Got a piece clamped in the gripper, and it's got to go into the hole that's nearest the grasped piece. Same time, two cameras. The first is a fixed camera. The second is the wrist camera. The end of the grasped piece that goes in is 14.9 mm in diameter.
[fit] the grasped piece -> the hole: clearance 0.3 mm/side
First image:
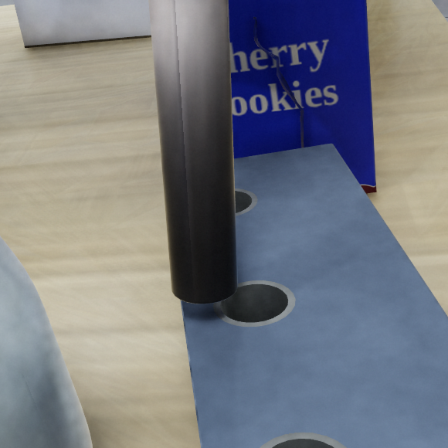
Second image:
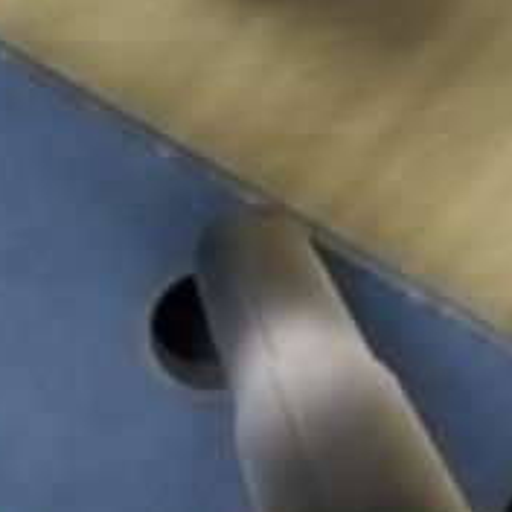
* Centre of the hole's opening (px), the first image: (254, 302)
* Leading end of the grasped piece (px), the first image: (204, 289)
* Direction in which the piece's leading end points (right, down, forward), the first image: [0.07, 0.89, 0.46]
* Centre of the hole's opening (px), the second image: (210, 331)
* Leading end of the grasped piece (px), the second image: (252, 262)
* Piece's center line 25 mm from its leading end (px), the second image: (275, 317)
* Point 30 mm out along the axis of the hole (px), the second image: (221, 374)
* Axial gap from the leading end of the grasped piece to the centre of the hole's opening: 6.0 mm
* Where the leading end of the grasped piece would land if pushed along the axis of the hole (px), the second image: (249, 255)
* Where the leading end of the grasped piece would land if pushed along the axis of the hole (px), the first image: (207, 311)

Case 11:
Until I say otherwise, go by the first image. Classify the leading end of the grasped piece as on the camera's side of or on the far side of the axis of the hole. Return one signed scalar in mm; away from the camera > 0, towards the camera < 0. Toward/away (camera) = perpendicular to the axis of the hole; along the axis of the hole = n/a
-1.3

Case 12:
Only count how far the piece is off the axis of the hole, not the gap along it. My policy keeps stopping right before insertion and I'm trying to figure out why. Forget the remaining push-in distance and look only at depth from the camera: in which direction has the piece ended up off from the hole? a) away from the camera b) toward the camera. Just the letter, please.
b

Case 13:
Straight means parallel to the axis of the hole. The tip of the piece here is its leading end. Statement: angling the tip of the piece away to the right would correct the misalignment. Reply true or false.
true

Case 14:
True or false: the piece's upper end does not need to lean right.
true

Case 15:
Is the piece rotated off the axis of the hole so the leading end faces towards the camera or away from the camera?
Towards

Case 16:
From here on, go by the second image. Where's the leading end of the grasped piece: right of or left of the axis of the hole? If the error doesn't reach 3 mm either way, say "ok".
Right

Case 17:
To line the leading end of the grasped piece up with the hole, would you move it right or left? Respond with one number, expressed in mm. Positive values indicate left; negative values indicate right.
4.8

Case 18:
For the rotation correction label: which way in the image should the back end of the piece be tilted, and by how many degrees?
Left, 2.7°
